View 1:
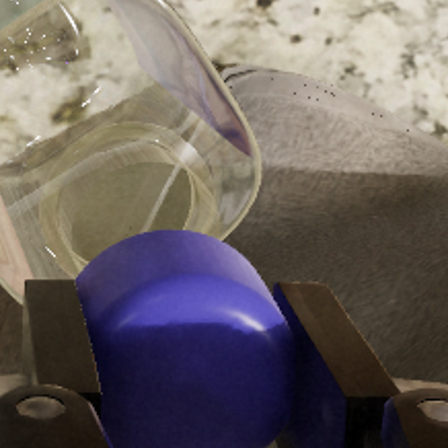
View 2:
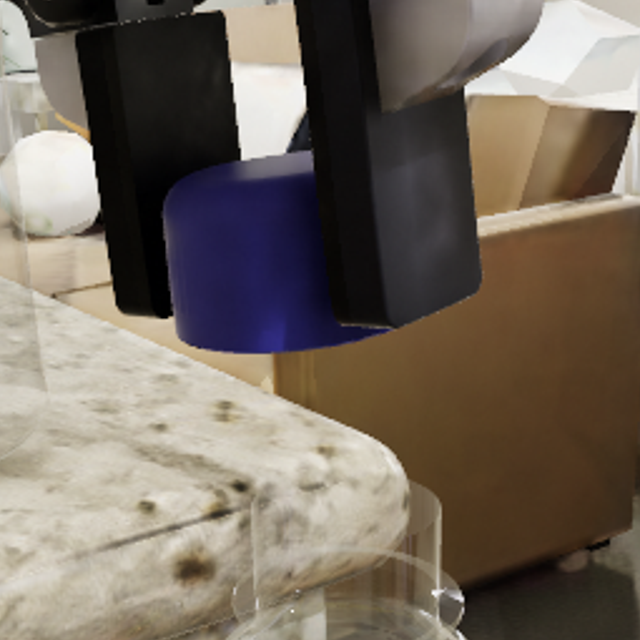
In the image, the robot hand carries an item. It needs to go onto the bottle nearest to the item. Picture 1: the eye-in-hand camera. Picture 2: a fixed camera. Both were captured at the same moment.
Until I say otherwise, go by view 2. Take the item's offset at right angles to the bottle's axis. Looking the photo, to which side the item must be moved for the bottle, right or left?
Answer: Right

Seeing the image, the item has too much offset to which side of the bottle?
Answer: The left

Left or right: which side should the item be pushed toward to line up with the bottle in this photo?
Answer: right

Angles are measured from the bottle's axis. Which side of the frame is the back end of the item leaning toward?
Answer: Left

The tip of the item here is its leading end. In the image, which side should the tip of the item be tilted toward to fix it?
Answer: Left

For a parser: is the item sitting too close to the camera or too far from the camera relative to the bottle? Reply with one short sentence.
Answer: It is too close to the camera.

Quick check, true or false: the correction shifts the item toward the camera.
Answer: False
